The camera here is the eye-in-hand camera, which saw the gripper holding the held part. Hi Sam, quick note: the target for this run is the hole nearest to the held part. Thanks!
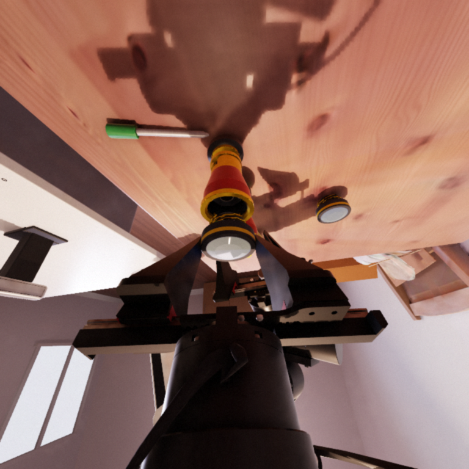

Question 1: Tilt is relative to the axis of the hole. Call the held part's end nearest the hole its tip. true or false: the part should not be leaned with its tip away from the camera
true
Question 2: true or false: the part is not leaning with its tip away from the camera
false
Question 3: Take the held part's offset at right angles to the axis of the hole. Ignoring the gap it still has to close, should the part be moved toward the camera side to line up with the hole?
Yes
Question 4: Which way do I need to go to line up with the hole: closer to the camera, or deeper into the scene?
Closer to the camera.
